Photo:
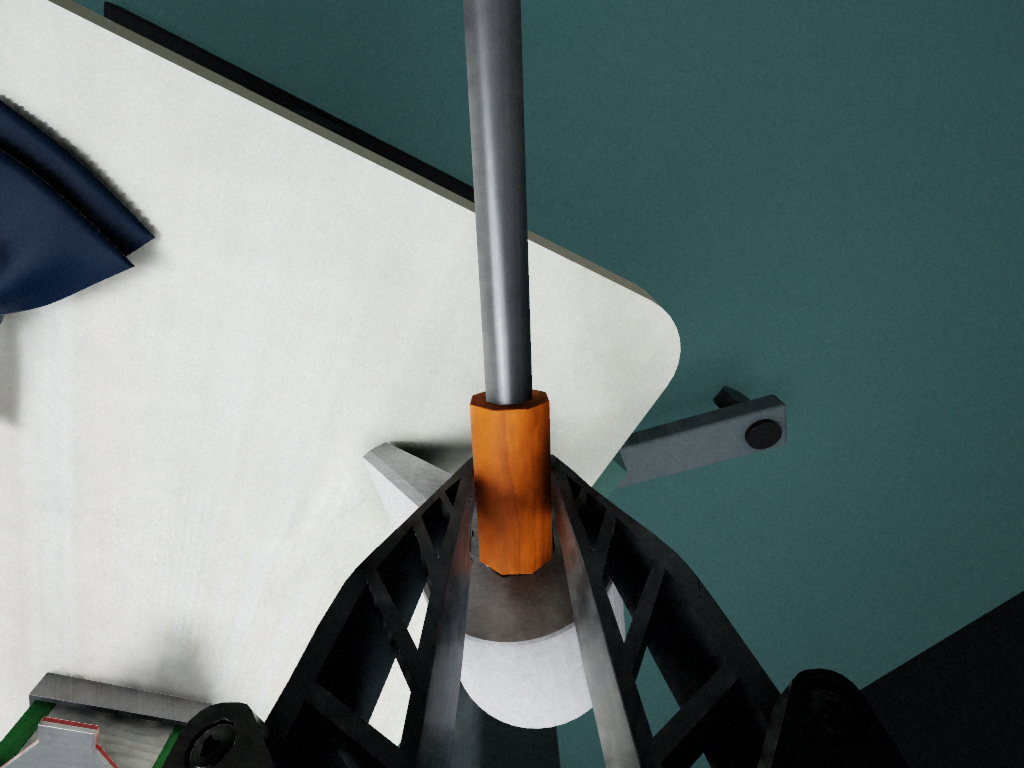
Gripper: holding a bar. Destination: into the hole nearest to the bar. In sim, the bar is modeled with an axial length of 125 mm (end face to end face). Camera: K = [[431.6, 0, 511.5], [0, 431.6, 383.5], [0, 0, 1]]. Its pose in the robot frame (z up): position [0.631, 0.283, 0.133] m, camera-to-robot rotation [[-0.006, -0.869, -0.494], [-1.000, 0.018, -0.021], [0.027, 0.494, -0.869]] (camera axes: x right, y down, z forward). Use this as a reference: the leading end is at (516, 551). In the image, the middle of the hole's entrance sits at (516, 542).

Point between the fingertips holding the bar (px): (512, 463)
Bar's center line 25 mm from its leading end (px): (511, 455)
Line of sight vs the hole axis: 41°
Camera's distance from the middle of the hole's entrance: 12.0 cm
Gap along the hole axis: 4.6 mm
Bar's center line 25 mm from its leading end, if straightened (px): (497, 473)
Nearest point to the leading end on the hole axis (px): (513, 530)
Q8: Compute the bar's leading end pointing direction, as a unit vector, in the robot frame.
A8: [-0.96, -0.03, 0.26]
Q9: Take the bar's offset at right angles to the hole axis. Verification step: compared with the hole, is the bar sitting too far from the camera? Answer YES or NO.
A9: NO
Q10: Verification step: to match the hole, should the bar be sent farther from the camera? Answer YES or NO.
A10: YES
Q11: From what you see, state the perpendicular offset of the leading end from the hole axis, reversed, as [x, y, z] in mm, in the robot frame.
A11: [-0.1, 0.3, -6.5]
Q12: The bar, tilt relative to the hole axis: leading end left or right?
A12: Left
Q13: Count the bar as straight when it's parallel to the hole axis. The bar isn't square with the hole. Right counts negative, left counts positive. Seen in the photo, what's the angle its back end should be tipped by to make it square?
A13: 10°
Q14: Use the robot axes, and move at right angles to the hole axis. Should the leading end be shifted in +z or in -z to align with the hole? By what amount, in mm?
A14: 6.5 mm -z
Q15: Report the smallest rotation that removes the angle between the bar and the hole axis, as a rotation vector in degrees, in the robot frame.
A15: [2, -15, 7]
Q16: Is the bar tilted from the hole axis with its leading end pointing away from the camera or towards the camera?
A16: Towards
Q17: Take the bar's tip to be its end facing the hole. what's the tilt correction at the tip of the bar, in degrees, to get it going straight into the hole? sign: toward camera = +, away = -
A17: -14°
